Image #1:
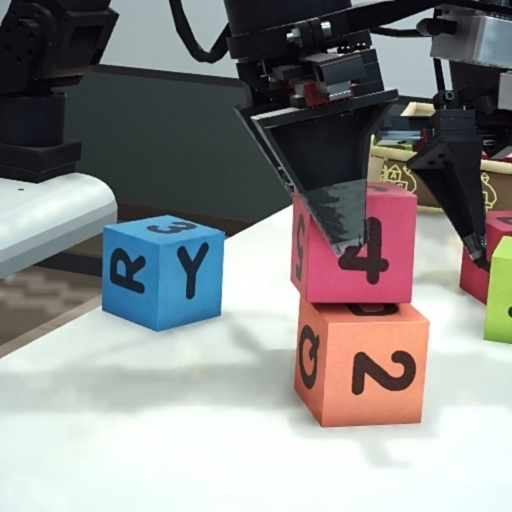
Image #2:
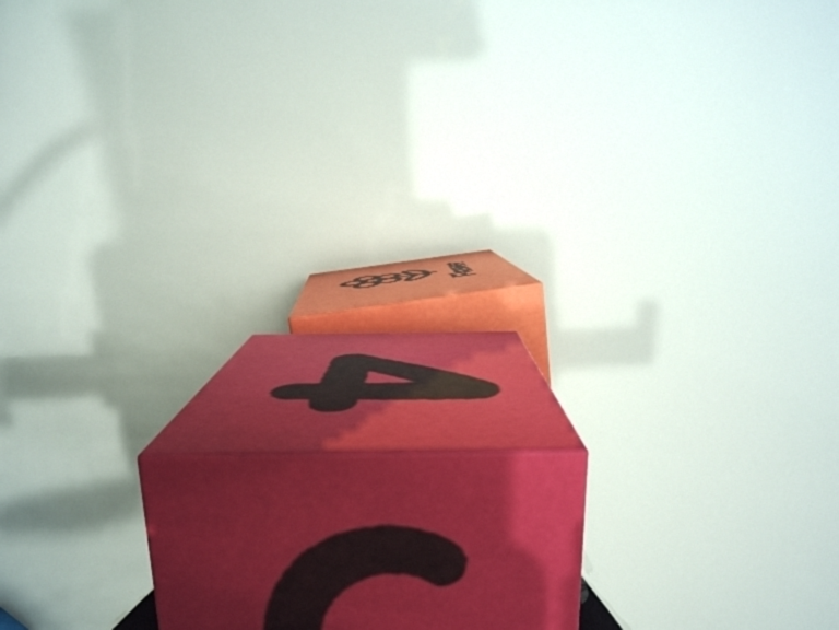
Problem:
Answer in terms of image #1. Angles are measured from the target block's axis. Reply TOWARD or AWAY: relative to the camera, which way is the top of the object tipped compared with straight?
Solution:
AWAY

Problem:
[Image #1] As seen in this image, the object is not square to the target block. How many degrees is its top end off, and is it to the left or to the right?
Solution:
2 degrees, to the left

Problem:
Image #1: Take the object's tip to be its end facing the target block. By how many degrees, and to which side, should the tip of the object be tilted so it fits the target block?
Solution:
2° to the left

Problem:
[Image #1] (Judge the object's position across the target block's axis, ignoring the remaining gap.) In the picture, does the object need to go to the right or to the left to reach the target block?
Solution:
It needs to go to the right.

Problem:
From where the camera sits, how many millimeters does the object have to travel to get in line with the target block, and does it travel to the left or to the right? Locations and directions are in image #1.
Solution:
7.4 mm, to the right

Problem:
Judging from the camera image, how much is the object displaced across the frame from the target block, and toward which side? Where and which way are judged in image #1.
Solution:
7.4 mm toward the left

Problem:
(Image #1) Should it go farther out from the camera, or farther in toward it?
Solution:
Farther in toward the camera, 7.9 mm.
